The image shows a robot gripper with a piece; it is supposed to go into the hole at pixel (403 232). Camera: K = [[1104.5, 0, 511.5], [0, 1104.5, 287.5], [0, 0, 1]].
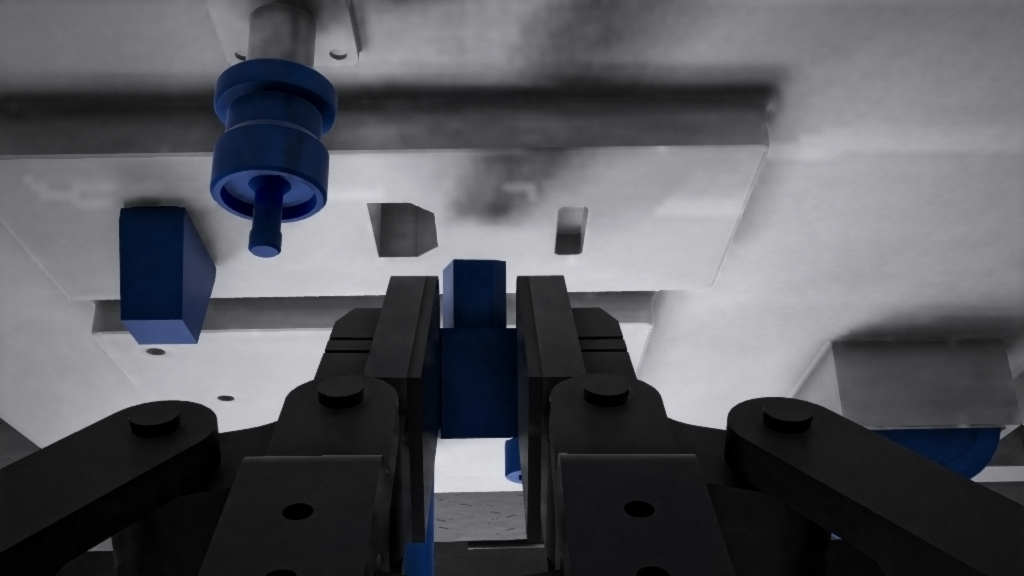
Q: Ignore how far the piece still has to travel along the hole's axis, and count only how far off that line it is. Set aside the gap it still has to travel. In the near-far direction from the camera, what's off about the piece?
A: It's too near the camera.
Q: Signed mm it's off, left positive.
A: -11.1 mm
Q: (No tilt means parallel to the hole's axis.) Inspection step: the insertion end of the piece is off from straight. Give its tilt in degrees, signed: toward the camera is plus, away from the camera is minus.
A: 20°
